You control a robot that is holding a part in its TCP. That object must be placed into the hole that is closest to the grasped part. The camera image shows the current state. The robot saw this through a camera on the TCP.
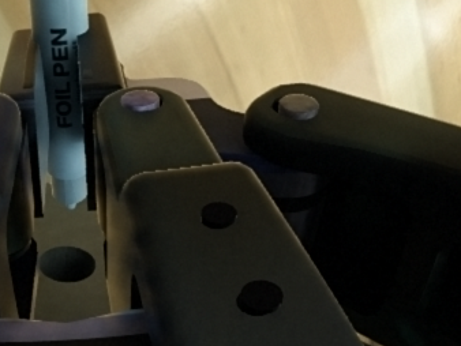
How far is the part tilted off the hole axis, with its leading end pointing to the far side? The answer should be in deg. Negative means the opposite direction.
14
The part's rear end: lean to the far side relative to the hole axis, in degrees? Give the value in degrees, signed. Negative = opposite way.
-14
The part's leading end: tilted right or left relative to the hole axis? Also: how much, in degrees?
Right, 4°
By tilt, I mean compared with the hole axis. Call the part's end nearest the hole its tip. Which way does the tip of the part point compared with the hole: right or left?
Right
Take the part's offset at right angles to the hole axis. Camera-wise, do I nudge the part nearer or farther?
nearer
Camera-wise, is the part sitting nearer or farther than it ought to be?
farther
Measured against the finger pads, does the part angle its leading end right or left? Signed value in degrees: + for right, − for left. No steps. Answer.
-1
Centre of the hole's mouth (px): (67, 263)
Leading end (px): (70, 207)
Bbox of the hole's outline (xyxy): [38, 246, 95, 282]
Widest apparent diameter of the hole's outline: 58 px
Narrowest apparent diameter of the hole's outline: 36 px
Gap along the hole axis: 16 mm
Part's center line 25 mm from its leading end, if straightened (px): (76, 113)
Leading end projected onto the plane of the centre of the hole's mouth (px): (67, 258)
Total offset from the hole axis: 2 mm
